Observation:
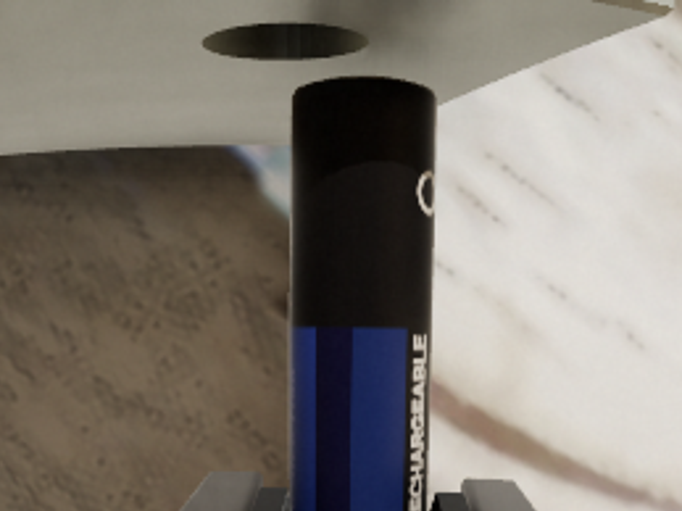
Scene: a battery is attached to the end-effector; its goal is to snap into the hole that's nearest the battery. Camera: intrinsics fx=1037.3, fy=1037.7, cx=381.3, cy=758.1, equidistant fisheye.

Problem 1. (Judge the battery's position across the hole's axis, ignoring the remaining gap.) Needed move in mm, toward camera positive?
2.6 mm
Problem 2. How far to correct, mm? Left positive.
5.6 mm
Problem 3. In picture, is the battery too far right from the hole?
Yes
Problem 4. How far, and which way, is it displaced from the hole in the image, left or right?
5.6 mm right
